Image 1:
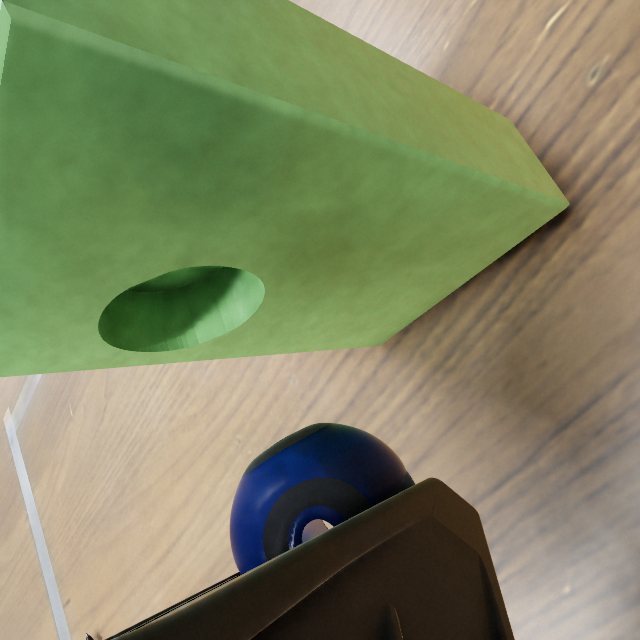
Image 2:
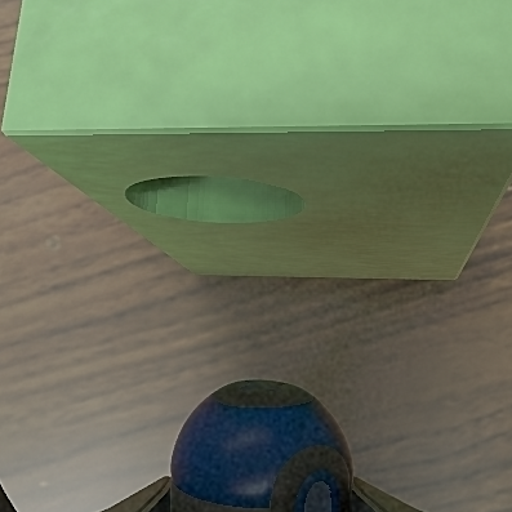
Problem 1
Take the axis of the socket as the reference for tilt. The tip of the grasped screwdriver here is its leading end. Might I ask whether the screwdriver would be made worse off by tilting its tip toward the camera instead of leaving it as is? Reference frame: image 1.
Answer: Yes
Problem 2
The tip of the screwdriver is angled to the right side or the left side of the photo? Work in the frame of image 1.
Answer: It is angled to the left side.
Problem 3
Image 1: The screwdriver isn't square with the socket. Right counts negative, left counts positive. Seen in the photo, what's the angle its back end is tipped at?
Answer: -11°
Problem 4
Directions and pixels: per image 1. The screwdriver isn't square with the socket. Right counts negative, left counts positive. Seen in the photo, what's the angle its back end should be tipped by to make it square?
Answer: 11°
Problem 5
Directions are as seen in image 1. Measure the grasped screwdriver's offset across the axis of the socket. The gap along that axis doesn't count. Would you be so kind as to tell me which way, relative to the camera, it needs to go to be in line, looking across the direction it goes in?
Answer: Away from the camera
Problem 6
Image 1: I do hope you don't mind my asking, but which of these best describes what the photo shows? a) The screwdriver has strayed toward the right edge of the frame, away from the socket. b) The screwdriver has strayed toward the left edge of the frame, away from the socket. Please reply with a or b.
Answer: a
